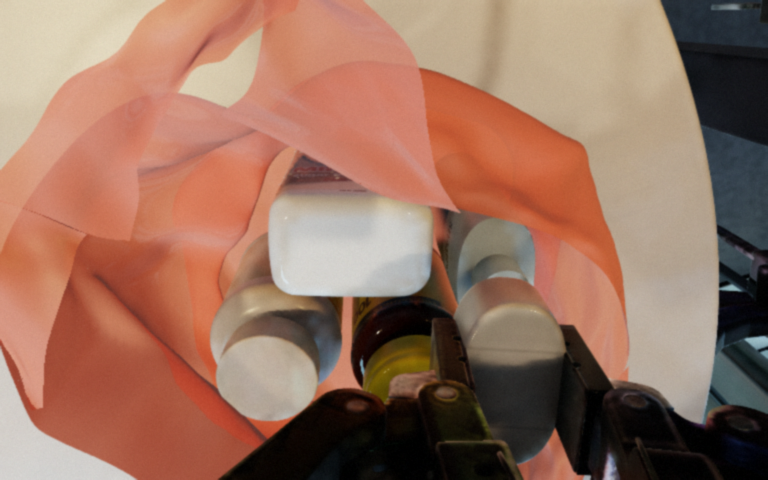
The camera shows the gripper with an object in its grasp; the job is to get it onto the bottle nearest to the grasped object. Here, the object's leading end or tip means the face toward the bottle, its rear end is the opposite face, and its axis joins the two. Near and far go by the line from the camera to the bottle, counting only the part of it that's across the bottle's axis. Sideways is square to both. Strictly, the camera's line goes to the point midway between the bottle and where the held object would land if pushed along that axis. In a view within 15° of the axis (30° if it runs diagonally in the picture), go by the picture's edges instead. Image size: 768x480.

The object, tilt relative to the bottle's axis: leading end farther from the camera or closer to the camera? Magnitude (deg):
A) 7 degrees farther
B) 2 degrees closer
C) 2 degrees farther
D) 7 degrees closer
A
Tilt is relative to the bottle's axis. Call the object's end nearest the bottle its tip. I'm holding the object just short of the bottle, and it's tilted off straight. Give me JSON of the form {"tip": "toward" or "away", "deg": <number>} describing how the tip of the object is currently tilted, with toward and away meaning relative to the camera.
{"tip": "away", "deg": 7}
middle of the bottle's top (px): [505, 295]
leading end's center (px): [497, 352]
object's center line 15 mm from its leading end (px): [506, 378]
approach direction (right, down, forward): [-0.04, -0.37, 0.93]
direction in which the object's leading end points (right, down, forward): [0.02, -0.26, 0.96]
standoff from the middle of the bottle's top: 34.3 mm
